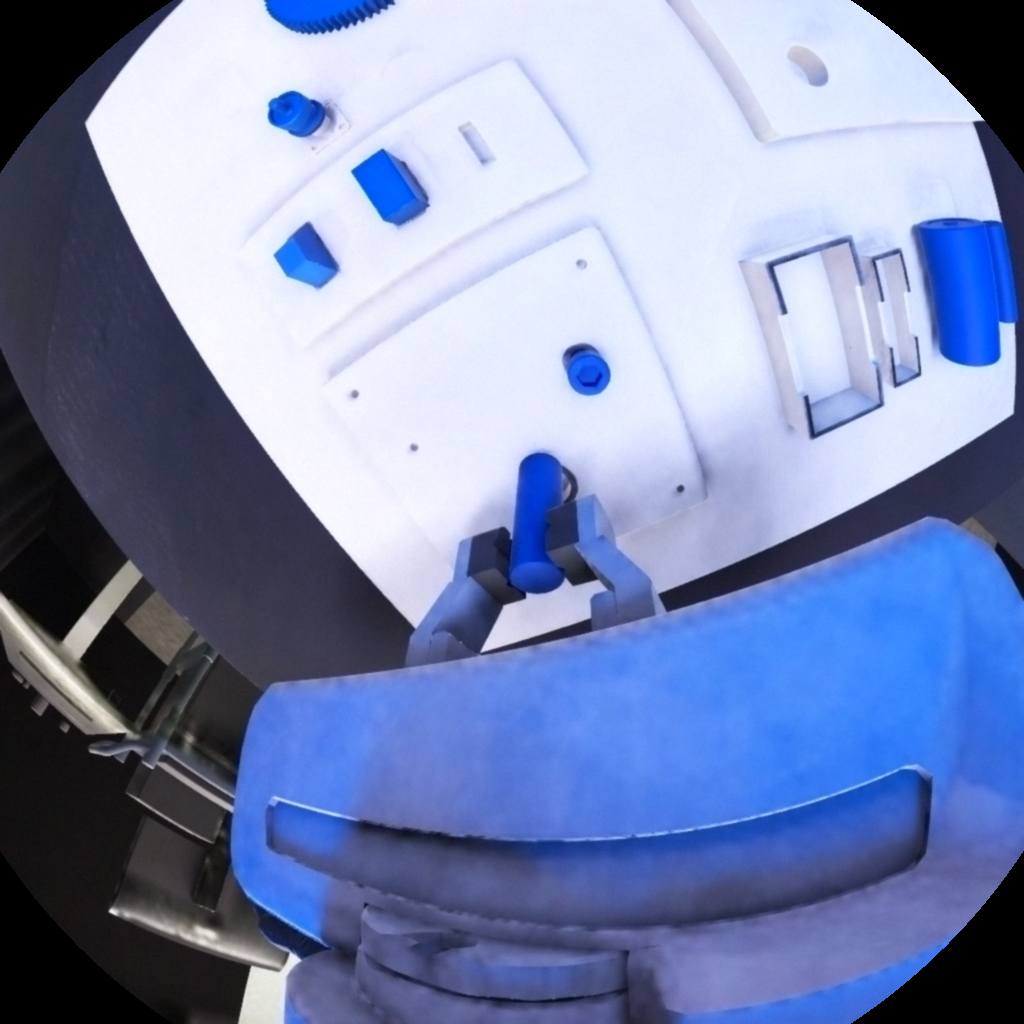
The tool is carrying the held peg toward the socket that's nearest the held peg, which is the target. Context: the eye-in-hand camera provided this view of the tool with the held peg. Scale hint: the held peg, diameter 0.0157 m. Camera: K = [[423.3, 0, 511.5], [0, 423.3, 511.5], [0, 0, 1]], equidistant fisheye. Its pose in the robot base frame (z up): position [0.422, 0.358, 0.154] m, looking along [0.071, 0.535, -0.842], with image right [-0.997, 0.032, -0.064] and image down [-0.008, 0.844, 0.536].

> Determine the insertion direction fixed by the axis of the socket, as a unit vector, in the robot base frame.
[0.00, 0.00, -1.00]

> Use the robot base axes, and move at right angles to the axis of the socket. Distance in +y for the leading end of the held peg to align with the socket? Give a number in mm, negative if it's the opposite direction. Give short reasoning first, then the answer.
Move right ≈ 2.7 mm, along [-1.00, -0.01, 0.00]
Move away from the camera ≈ 9.0 mm, along [-0.01, 1.00, 0.00]
y: 2.7 × -0.01 + 9.0 × 1.0 = 9.0 mm
Final answer: 9.0

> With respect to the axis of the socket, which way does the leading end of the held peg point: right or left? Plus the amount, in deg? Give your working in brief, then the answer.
Leading end at (540, 469)
30 mm back along its center line: (538, 529)
If it were straight, that would be at (539, 514)
The difference has a component of 1.6 px left
At about 3.28 px/mm, that's 1.6 / 3.28 = 0.5 mm
Its rear end leans asin(0.5 / 30) = 1° that way, so its leading end points right
Final answer: Right, 1 degree

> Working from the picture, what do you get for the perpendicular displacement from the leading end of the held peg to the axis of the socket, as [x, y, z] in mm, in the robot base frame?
[-2.8, 9.0, 0.0]

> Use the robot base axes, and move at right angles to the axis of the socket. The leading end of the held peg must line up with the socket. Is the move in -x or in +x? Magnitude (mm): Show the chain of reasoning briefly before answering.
Move right ≈ 2.7 mm, along [-1.00, -0.01, 0.00]
Move away from the camera ≈ 9.0 mm, along [-0.01, 1.00, 0.00]
x: 2.7 × -1.0 + 9.0 × -0.01 = -2.8 mm
Final answer: -x, 2.8 mm

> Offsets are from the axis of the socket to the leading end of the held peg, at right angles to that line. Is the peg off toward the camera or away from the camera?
toward the camera

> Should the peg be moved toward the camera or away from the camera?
away from the camera

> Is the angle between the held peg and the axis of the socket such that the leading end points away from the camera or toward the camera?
Toward

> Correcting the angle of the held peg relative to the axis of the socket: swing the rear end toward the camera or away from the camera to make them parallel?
Toward

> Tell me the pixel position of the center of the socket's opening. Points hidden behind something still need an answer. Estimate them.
(548, 488)

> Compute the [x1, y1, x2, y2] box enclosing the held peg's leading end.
[518, 452, 562, 486]

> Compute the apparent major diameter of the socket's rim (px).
45 px

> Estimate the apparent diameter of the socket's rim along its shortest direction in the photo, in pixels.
40 px

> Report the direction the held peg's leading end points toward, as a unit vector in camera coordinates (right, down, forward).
[0.07, -0.69, 0.72]

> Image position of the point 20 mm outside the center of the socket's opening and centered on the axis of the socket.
(548, 518)

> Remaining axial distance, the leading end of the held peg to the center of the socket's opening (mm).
1.9 mm

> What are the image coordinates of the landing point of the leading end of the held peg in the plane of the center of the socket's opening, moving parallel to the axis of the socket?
(540, 467)

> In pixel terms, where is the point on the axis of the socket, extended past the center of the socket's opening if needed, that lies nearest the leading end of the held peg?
(548, 491)
